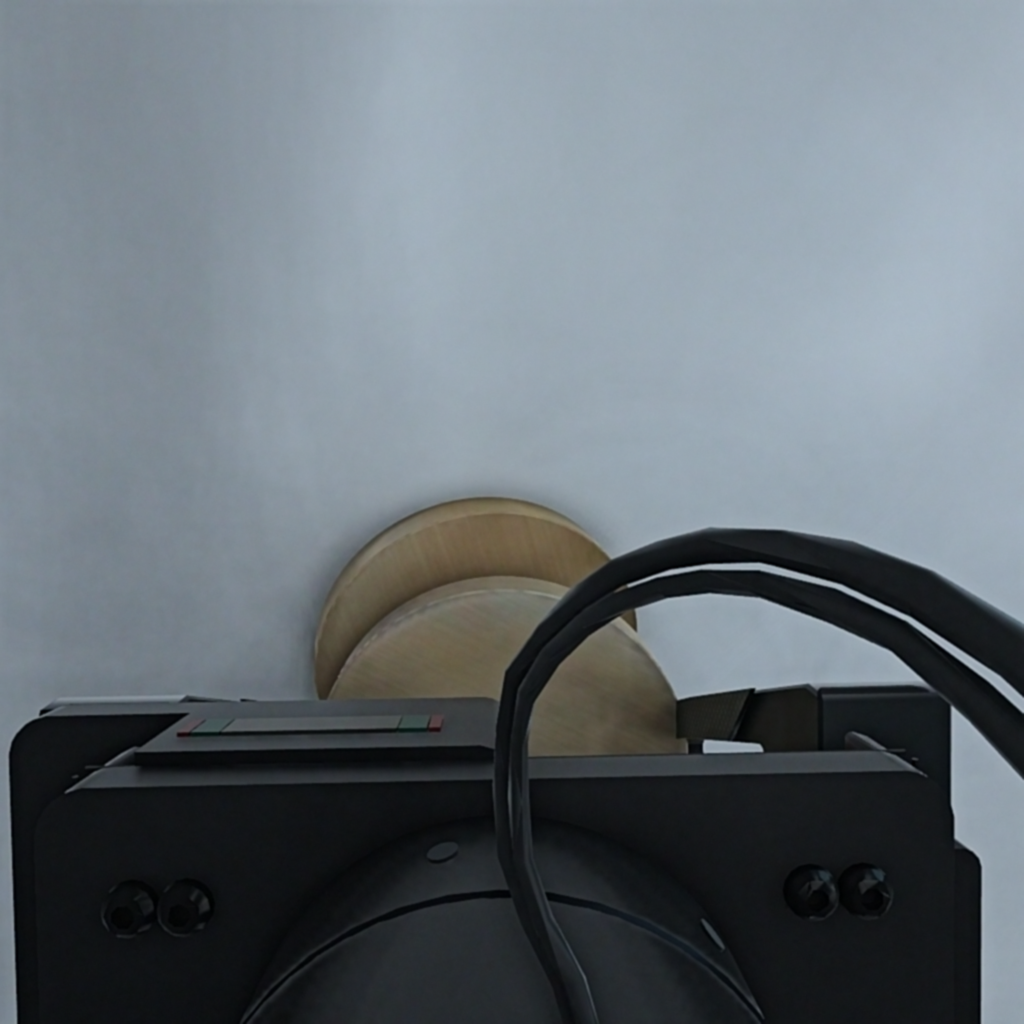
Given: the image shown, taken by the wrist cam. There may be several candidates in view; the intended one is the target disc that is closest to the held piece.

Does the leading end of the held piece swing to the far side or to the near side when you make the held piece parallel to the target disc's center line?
Near side
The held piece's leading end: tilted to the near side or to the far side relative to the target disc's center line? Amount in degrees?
14° to the far side
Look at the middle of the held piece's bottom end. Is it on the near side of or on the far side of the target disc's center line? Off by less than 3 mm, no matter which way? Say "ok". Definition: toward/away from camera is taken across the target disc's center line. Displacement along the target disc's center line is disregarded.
Far side
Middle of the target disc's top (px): (484, 664)
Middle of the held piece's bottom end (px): (502, 744)
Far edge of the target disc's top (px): (522, 781)
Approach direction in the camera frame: [-0.23, -0.38, 0.90]
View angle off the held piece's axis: 30°
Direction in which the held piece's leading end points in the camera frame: [-0.02, -0.20, 0.98]
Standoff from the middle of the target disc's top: 18.8 mm
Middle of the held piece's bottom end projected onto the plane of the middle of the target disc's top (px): (487, 698)
